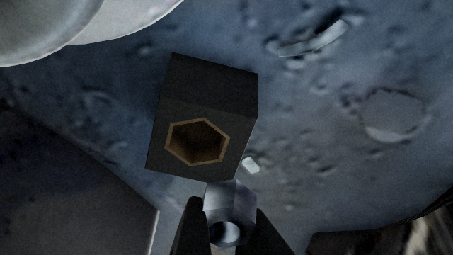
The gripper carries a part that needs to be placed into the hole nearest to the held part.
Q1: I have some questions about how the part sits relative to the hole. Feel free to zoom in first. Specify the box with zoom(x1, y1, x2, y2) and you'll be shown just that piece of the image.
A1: zoom(110, 35, 330, 255)
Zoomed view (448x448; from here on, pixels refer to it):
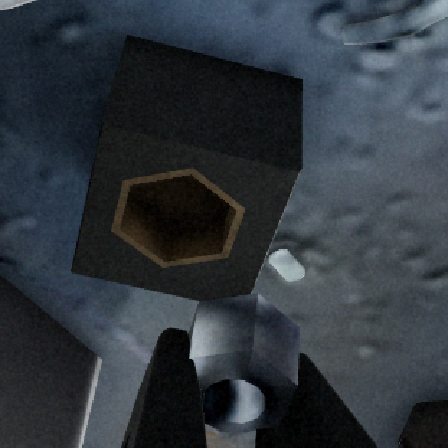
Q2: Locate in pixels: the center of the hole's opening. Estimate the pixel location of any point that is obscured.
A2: [177, 220]
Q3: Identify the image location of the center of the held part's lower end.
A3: [241, 335]
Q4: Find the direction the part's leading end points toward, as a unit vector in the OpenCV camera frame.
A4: [0.08, -0.57, 0.82]
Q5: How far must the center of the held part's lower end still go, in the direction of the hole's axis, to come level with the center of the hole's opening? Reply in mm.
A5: 15.1 mm
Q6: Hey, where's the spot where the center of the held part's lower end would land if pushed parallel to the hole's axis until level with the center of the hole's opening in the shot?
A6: [246, 261]
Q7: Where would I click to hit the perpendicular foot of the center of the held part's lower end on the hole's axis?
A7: [165, 293]
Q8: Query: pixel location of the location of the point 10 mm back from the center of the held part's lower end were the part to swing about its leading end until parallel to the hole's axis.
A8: [237, 392]
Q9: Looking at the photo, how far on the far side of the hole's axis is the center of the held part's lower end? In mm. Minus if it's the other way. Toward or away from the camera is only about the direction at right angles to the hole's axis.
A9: 7.0
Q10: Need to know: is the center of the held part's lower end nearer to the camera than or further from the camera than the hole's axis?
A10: Further
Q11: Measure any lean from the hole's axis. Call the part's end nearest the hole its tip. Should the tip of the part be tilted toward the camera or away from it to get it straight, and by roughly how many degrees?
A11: Toward the camera, 4.7°
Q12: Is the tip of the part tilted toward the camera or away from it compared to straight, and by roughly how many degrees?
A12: Away from the camera, 4.7°
